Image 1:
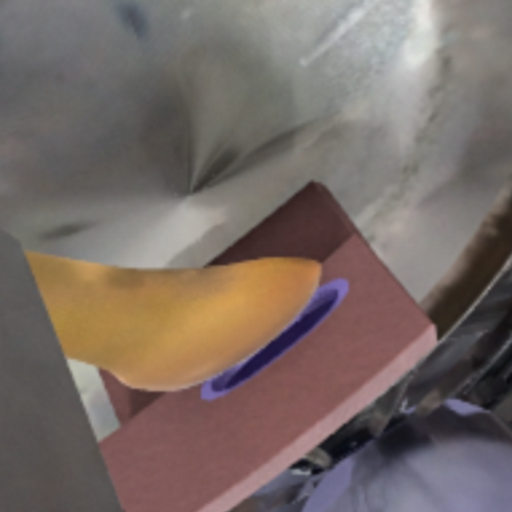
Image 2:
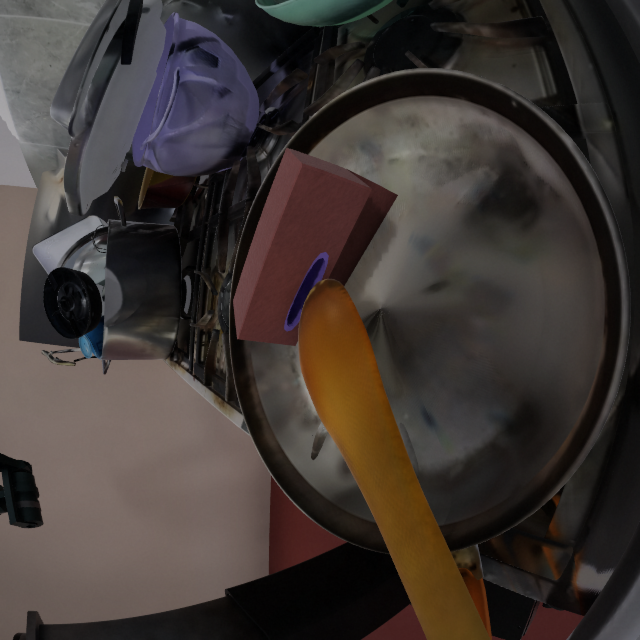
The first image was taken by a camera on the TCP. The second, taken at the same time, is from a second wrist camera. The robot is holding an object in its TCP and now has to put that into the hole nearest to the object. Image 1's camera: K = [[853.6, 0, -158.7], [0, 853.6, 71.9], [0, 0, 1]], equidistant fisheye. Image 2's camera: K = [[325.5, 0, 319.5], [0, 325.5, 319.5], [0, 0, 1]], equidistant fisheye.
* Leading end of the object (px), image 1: (274, 332)
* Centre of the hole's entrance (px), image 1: (274, 340)
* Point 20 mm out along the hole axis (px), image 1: (257, 328)
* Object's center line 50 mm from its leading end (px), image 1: (211, 326)
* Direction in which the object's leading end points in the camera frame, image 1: [0.69, 0.29, 0.67]
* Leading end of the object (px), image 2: (307, 301)
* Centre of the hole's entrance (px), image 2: (305, 294)
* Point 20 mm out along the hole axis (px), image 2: (315, 321)
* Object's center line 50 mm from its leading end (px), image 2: (337, 369)
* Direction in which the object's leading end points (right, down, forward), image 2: [-0.25, -0.54, 0.81]
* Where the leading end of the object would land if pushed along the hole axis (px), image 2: (305, 297)
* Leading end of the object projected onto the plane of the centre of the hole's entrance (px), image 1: (276, 334)
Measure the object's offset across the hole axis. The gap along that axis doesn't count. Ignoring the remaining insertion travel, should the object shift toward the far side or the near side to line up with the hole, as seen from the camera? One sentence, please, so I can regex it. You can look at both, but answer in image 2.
It should shift toward the near side.
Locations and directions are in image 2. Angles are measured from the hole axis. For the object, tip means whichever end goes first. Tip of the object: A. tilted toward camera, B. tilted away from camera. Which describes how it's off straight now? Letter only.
B
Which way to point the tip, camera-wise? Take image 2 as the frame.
Toward the camera.
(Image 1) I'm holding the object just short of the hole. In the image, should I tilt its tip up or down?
Down
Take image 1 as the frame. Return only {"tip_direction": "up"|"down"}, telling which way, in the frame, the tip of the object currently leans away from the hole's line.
{"tip_direction": "up"}
